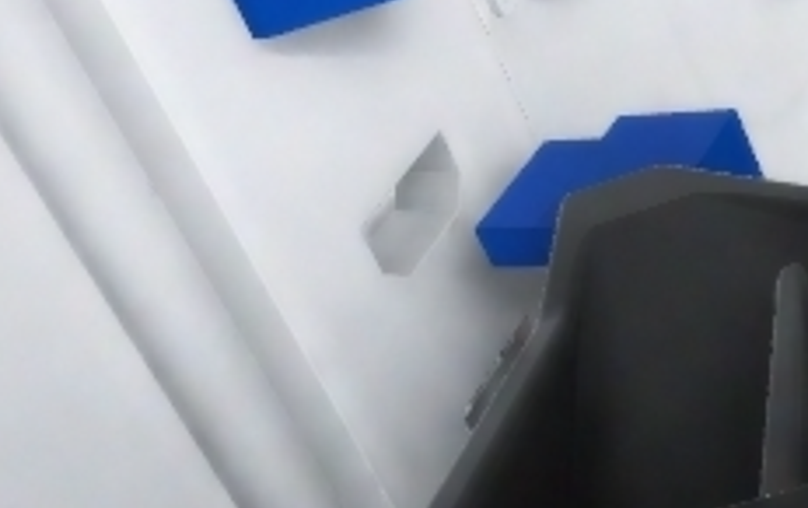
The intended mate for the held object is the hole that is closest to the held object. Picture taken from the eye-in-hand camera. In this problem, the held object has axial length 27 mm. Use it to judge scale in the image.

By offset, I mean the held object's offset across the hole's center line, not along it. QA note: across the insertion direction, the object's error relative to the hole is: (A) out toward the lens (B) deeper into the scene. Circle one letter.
B
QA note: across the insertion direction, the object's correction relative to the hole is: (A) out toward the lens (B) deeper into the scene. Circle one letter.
A
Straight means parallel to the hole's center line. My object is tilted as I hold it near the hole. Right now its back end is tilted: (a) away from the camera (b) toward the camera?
b
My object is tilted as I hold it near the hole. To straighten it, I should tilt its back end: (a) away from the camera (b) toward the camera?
a
